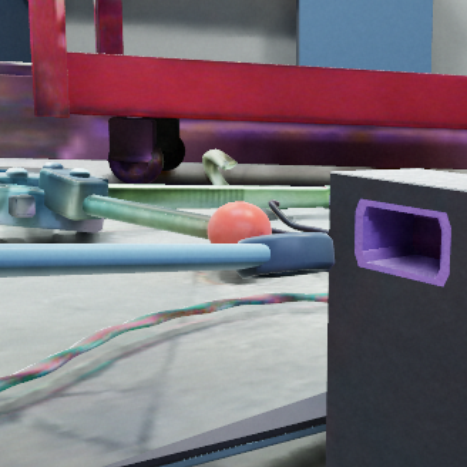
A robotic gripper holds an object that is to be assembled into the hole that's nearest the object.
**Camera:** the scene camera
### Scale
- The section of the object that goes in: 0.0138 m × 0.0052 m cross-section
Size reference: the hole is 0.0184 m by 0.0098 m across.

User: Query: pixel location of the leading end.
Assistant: (321, 255)
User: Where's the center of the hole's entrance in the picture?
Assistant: (400, 241)
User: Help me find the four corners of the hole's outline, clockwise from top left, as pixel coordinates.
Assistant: (363, 205), (442, 218), (439, 279), (362, 261)
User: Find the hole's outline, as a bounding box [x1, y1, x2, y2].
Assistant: [362, 205, 442, 279]
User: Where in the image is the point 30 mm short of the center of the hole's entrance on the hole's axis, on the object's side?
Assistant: (239, 262)
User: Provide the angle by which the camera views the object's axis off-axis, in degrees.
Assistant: 48°
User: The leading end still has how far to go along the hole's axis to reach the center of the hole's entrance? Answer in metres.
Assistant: 0.015 m
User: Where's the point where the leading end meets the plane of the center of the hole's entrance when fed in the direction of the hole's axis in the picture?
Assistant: (393, 245)
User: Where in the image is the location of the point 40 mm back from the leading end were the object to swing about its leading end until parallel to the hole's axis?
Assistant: (35, 294)
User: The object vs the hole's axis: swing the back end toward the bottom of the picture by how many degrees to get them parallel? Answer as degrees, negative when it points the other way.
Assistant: 5
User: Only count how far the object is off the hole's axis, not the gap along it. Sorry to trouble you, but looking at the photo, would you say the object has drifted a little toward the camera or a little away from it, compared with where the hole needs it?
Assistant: away
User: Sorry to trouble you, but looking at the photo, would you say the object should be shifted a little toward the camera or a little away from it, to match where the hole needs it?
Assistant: toward
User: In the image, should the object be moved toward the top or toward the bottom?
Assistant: Top
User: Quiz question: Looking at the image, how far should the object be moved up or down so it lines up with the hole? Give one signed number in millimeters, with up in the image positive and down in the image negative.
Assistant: +1 mm
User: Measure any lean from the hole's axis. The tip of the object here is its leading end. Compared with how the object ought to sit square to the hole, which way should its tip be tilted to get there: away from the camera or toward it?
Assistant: Toward it
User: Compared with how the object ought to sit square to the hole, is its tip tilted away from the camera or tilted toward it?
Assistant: Away from the camera
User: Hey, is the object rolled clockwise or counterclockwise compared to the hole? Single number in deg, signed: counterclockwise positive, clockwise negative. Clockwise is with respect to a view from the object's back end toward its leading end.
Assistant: 16
